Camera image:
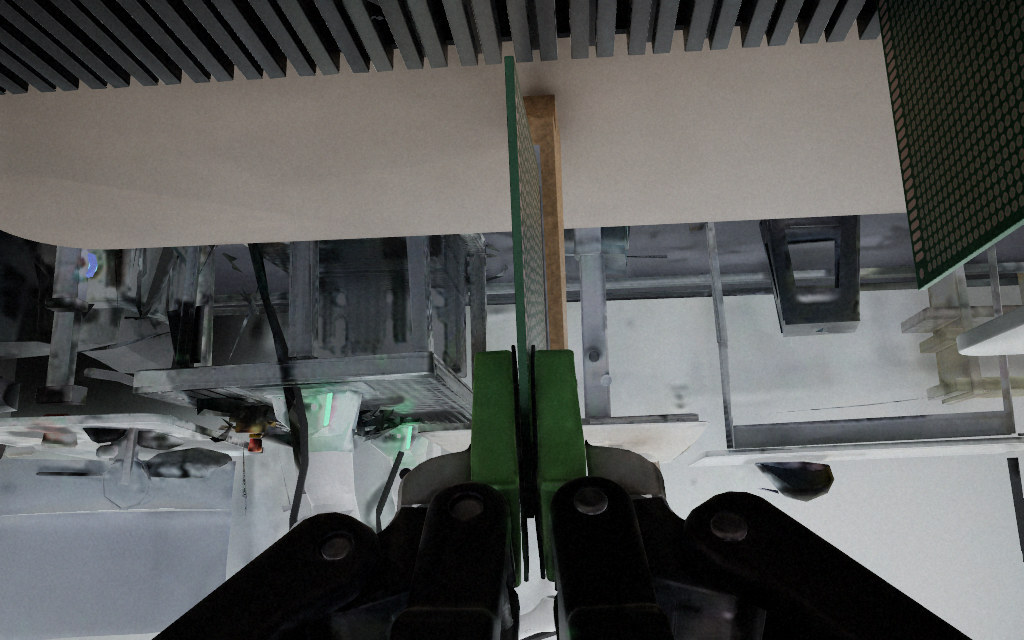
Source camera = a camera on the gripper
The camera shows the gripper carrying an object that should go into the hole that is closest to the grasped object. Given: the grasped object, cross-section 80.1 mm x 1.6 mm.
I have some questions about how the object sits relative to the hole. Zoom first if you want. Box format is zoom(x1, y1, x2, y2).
zoom(320, 0, 820, 500)
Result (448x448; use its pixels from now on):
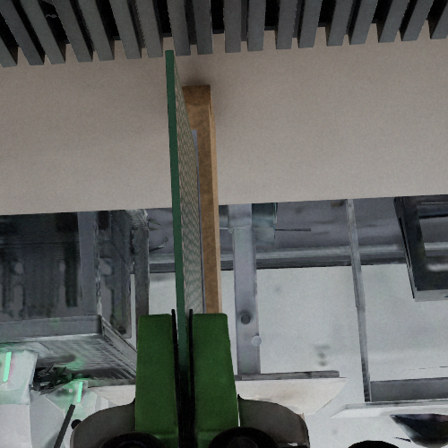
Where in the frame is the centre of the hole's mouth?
(196, 274)
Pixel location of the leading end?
(198, 264)
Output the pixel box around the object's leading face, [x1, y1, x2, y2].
[191, 150, 205, 377]
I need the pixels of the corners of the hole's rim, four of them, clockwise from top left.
(185, 158), (196, 158), (208, 387), (197, 387)
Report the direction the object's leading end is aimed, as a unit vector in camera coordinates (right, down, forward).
[0.07, -0.02, 1.00]
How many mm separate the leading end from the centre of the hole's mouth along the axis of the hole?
Hard to tell when looking along the axis: about 0 to 12 mm. A side view would settle it.
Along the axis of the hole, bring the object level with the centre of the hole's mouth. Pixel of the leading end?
(199, 263)
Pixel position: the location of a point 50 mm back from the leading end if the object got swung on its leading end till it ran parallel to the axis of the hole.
(191, 272)
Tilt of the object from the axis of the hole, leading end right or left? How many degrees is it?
0°
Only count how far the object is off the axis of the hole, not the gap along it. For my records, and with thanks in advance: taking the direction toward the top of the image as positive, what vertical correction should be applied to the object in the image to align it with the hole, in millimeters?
-3.8 mm
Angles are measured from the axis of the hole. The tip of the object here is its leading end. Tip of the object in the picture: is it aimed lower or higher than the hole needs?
lower
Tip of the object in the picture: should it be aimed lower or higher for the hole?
higher
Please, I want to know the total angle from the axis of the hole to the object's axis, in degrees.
3°
